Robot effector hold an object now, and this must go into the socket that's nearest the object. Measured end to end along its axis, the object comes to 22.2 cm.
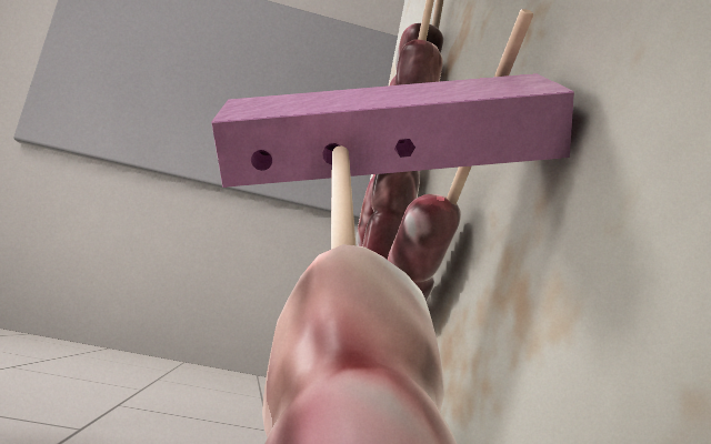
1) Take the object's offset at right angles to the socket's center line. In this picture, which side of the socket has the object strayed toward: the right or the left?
It has strayed toward the right.
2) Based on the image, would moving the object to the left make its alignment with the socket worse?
No
